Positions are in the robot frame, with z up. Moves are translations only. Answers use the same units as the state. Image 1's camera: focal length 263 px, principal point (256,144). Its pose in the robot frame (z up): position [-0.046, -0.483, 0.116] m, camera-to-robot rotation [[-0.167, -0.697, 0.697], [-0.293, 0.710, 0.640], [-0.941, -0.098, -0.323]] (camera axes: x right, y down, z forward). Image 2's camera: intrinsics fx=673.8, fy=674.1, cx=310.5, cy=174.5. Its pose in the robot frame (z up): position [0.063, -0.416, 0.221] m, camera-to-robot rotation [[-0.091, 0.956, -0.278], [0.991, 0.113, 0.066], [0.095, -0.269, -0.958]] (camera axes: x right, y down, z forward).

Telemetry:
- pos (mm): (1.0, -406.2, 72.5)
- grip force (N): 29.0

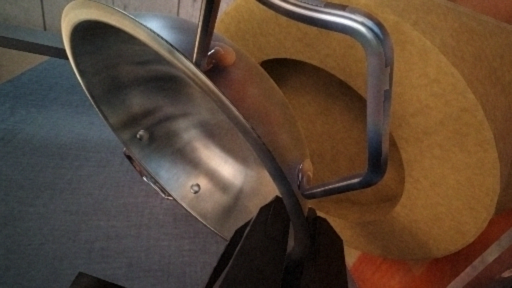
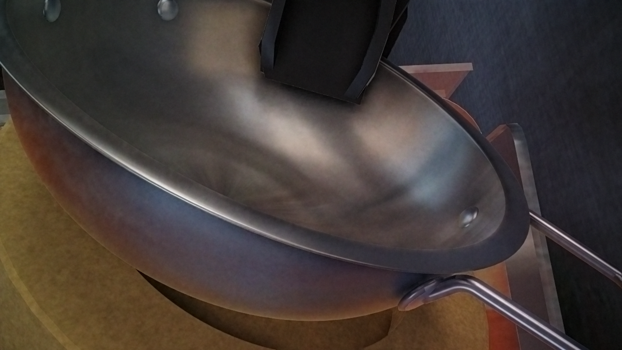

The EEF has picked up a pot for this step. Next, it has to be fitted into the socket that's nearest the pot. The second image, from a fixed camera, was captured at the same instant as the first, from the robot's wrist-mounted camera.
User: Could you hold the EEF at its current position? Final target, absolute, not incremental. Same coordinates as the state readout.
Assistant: (1.0, -406.2, 72.5)
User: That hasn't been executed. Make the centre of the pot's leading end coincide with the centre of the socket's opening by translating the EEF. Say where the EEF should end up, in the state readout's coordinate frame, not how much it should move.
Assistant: (-5.8, -396.8, 40.4)
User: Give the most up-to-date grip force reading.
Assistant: 29.0 N
